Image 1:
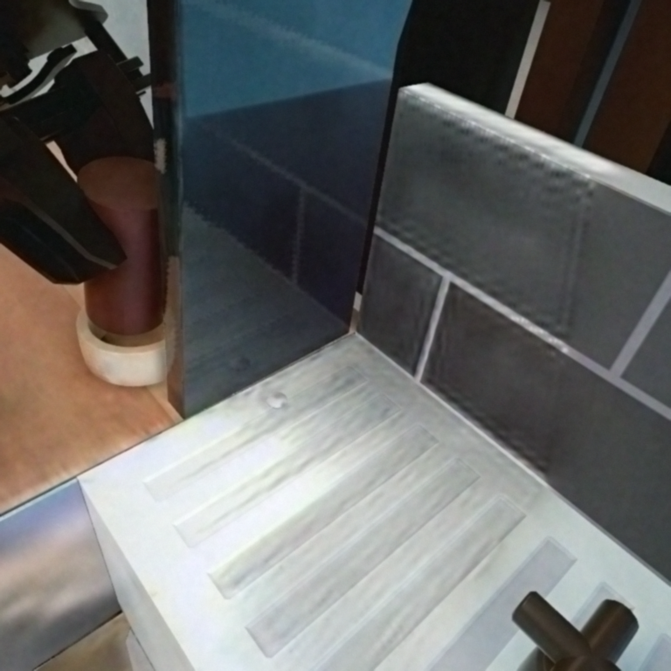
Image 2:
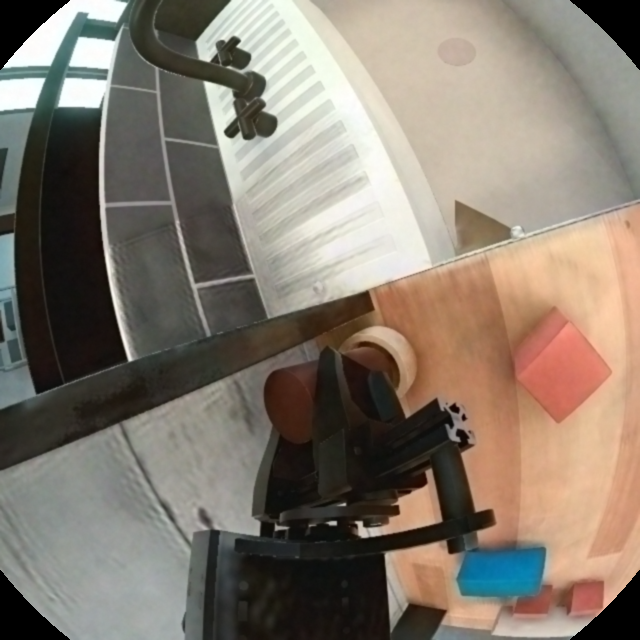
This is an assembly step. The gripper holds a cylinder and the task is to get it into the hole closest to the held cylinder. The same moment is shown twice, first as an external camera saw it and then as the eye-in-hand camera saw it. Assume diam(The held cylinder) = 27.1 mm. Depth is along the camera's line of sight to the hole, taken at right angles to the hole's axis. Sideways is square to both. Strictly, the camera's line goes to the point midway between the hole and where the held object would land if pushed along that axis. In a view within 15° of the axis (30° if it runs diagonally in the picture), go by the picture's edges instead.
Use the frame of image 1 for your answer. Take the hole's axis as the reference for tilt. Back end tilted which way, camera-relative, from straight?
Toward the camera.

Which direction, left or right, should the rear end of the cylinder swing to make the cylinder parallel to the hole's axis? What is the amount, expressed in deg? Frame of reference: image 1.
Left, 7°

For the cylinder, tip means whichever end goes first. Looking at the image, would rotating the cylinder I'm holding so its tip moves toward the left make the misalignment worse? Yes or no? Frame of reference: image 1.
Yes

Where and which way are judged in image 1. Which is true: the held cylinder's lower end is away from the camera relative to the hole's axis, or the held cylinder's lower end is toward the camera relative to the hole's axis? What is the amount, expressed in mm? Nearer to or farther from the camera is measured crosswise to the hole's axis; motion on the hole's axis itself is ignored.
Toward, 2.1 mm

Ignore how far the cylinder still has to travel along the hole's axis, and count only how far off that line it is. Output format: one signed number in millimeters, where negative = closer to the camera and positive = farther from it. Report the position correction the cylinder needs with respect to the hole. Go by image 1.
2.1
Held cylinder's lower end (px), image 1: x=127, y=307
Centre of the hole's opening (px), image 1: x=137, y=315
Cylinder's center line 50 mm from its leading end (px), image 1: x=129, y=184
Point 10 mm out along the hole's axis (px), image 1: x=133, y=293
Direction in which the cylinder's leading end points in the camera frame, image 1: [-0.27, 0.67, 0.69]
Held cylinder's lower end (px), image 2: x=368, y=375
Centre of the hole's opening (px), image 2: x=368, y=373
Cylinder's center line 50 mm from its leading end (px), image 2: x=288, y=407
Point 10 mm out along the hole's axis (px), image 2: x=359, y=381
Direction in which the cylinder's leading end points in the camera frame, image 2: [0.67, -0.08, 0.73]
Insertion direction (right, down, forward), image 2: [0.58, -0.22, 0.78]
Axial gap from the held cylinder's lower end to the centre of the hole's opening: 5.9 mm
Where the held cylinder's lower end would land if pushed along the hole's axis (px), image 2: x=373, y=370
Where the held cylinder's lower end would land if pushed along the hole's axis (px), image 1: x=130, y=320

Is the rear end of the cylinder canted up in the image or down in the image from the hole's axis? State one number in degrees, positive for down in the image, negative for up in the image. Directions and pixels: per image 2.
-10

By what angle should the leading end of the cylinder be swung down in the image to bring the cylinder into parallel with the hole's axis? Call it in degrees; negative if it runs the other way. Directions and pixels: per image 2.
-10
